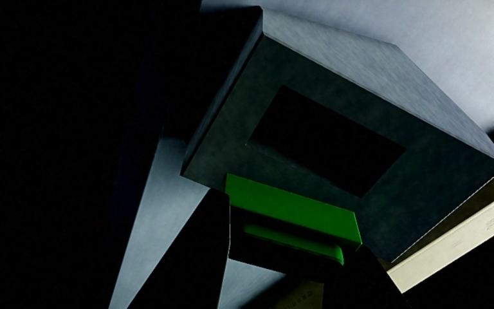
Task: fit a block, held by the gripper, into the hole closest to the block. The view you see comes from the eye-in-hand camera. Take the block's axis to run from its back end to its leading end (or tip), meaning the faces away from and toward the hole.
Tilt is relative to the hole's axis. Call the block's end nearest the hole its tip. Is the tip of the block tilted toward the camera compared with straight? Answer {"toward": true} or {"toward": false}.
{"toward": true}
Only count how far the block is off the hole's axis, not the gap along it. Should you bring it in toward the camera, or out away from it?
In toward the camera
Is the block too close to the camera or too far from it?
Too far
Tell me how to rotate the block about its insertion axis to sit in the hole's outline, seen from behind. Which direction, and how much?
Clockwise, 7.6 degrees
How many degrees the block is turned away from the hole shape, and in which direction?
7.6° counterclockwise
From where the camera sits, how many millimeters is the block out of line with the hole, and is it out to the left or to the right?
11.4 mm, to the left
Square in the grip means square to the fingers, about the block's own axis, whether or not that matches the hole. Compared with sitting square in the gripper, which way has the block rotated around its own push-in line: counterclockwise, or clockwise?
It has rotated counterclockwise, by 5.7 degrees.
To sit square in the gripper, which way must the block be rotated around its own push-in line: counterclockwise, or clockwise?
It must be rotated clockwise, by 5.7 degrees.
